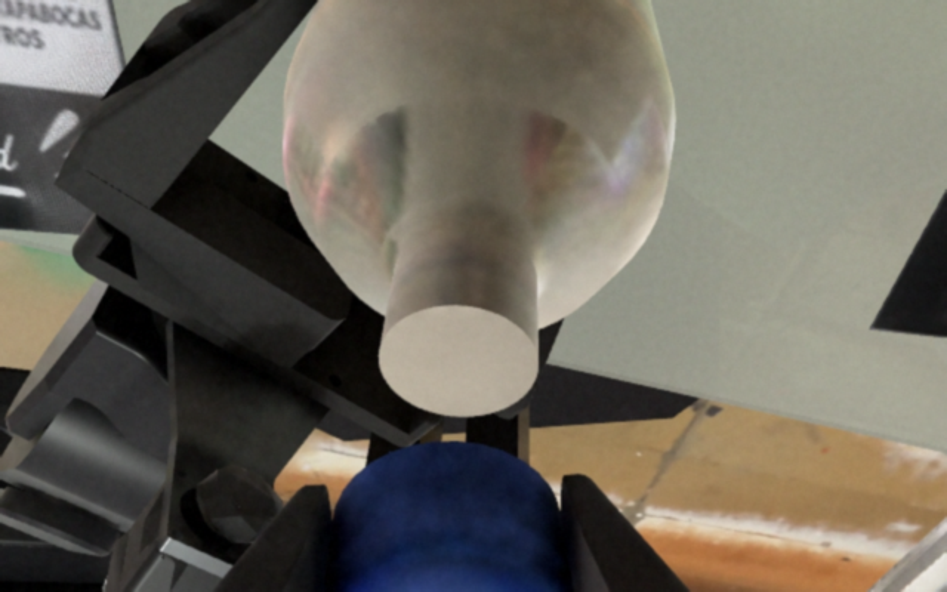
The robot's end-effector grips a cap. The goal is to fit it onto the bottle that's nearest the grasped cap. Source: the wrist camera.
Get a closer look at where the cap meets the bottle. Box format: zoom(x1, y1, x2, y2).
zoom(130, 62, 660, 592)
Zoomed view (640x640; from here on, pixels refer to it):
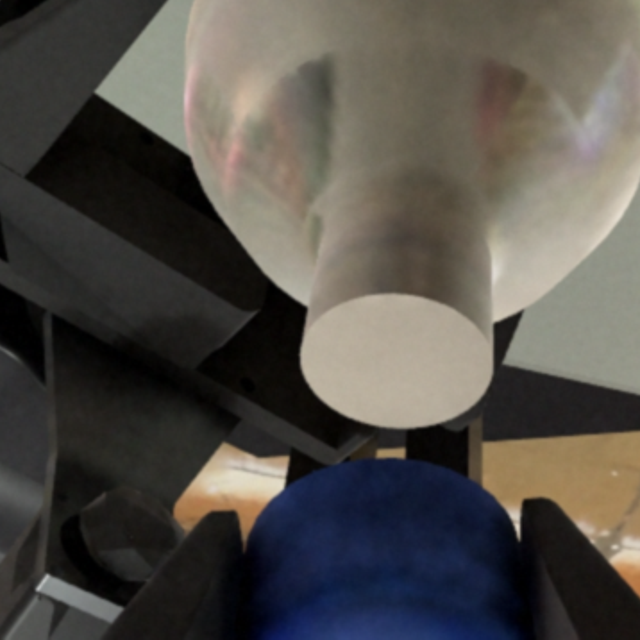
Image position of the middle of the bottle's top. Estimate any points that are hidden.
[396, 365]
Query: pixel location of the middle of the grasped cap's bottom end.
[383, 563]
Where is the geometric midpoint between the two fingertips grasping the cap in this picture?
[382, 549]
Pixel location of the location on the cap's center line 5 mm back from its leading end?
[383, 600]
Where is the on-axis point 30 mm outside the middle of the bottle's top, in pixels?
[377, 575]
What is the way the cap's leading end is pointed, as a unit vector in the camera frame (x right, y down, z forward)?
[-0.04, -0.51, 0.86]
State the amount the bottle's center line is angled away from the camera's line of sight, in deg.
46 deg
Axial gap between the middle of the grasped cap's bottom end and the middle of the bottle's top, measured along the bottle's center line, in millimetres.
29.6 mm
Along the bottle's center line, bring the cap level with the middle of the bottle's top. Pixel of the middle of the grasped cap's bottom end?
[400, 356]
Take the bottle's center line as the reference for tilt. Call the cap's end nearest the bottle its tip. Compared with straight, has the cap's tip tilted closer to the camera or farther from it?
Farther from the camera.
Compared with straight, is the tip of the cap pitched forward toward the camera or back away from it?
The tip is pitched back away from the camera.
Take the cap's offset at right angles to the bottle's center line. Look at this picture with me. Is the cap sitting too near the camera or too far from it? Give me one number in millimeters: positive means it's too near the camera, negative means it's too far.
+1.7 mm
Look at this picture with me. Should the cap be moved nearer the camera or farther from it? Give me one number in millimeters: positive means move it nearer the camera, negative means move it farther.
-1.7 mm
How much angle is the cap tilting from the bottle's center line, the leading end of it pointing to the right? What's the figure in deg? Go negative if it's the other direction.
-4
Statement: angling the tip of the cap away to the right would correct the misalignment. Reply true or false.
true
